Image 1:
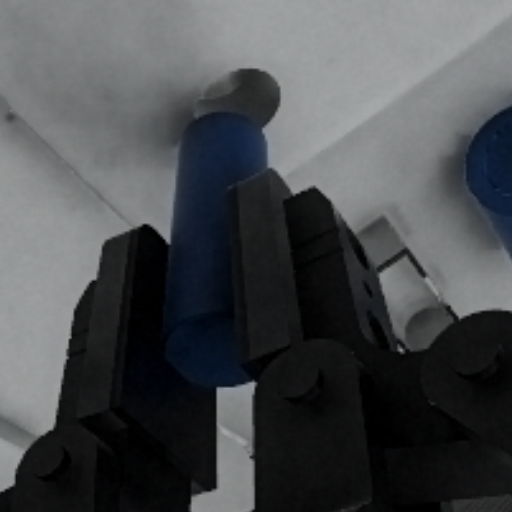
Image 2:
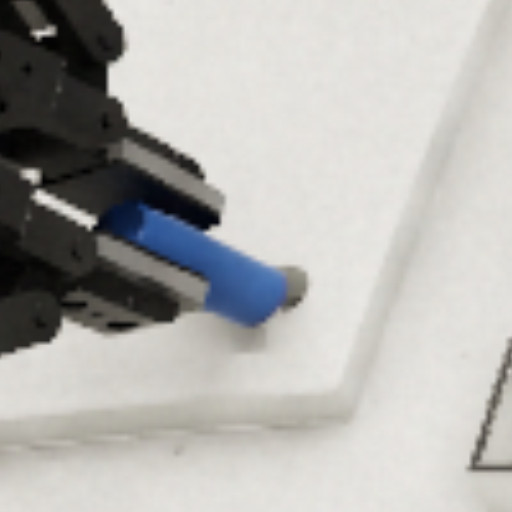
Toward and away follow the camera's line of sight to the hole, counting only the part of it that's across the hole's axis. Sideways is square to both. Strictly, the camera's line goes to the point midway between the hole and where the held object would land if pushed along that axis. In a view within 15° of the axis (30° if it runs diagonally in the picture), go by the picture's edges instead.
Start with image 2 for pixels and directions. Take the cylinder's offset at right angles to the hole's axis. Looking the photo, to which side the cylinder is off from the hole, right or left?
Left

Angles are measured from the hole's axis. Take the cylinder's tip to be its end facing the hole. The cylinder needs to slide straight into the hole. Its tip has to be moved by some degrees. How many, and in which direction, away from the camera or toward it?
3 degrees, toward the camera.

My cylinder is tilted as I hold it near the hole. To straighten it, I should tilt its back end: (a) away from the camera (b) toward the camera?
a

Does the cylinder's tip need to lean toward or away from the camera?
It needs to lean toward the camera.

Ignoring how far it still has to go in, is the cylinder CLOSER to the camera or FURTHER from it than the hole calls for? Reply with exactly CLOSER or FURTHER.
CLOSER

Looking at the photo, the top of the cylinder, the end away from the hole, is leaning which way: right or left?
left

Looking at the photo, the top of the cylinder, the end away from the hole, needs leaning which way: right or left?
right

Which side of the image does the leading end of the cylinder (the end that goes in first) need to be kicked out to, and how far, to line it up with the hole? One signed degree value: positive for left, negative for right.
21°
